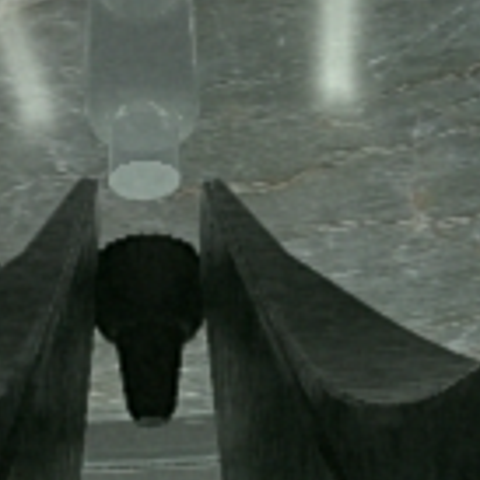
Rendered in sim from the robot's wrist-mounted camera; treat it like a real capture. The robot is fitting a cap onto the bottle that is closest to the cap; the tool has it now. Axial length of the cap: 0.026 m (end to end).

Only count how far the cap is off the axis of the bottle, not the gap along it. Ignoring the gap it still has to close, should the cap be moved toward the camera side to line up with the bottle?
No
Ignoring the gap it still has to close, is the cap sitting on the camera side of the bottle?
Yes
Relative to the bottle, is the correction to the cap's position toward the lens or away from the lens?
Away from the lens
